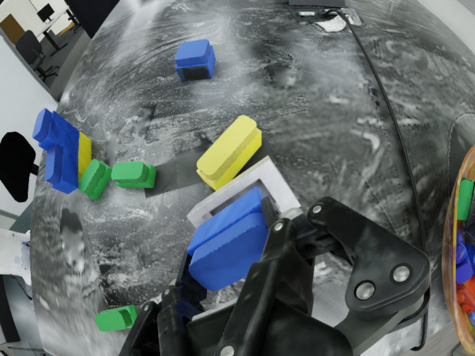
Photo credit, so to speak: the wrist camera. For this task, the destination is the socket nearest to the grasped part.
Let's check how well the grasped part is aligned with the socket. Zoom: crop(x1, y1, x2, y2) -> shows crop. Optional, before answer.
crop(160, 150, 310, 300)
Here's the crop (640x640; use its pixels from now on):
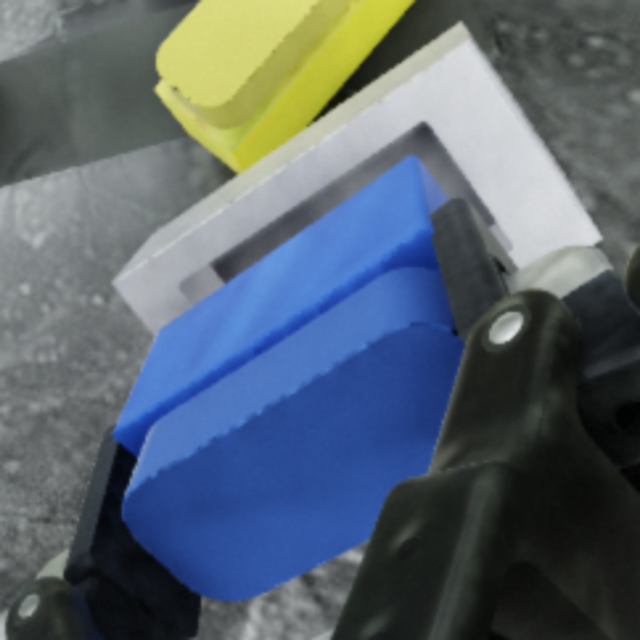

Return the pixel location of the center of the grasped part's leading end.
(328, 307)

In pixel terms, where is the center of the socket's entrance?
(341, 269)

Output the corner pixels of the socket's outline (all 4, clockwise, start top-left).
(175, 284), (425, 118), (515, 248), (267, 398)

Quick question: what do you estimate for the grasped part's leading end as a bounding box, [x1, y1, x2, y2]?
[155, 151, 507, 438]

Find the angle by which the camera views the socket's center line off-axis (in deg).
23 degrees

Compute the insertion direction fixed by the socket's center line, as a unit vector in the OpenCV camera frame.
[0.10, -0.22, 0.97]

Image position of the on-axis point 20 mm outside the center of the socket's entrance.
(332, 308)

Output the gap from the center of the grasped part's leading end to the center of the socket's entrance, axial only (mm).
16.5 mm

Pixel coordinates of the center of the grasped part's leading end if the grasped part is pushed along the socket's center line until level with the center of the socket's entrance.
(336, 274)

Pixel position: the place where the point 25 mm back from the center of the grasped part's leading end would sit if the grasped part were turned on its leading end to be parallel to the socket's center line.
(313, 368)

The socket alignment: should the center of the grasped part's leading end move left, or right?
right

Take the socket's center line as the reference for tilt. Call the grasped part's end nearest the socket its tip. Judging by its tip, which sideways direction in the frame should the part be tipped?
Right

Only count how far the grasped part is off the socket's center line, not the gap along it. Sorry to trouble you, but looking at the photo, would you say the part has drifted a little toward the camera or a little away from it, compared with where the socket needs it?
away

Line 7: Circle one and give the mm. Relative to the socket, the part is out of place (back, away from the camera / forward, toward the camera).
Back, away from the camera, 1.5 mm

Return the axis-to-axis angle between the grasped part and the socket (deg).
4 degrees
